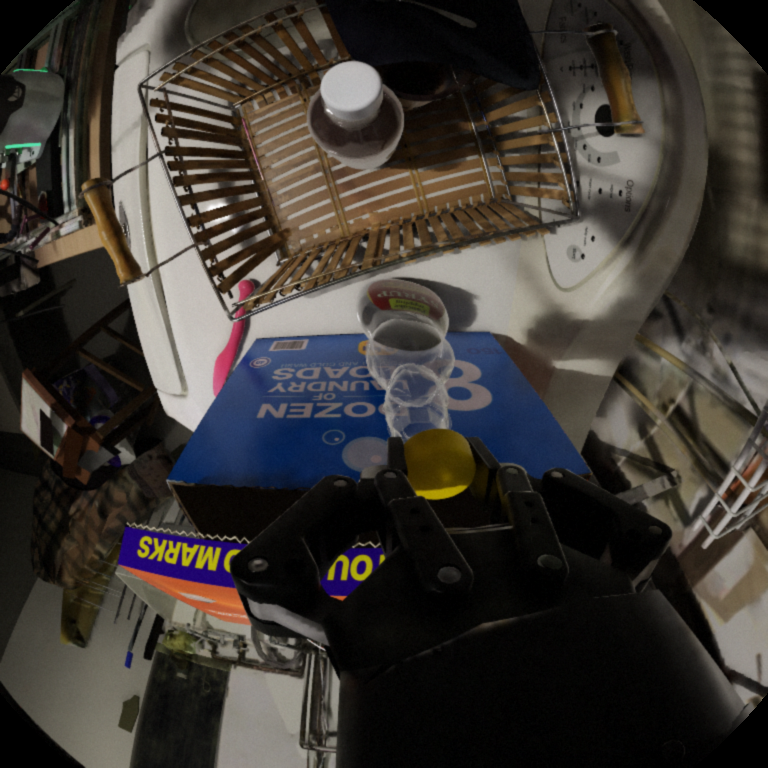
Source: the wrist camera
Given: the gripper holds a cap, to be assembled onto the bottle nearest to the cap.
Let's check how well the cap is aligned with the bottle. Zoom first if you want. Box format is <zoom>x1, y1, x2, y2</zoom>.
<zoom>350, 370, 490, 510</zoom>
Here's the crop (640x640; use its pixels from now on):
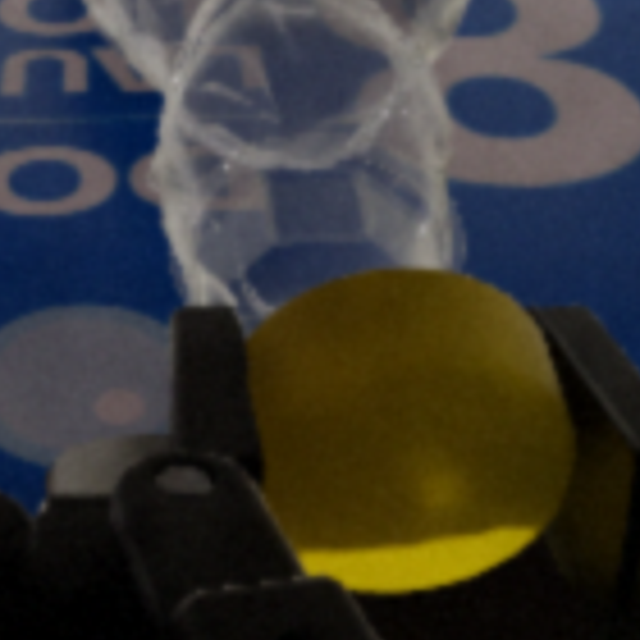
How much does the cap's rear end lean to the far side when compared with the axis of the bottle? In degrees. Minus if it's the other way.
1.2
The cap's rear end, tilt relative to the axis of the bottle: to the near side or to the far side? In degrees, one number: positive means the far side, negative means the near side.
1.2
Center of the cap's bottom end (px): (389, 389)
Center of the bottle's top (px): (319, 332)
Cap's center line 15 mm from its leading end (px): (410, 491)
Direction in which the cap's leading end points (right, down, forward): [-0.03, -0.53, 0.85]
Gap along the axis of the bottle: 11.0 mm
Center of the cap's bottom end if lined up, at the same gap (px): (329, 399)
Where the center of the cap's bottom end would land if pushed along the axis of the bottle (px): (376, 322)
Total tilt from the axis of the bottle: 1.3°
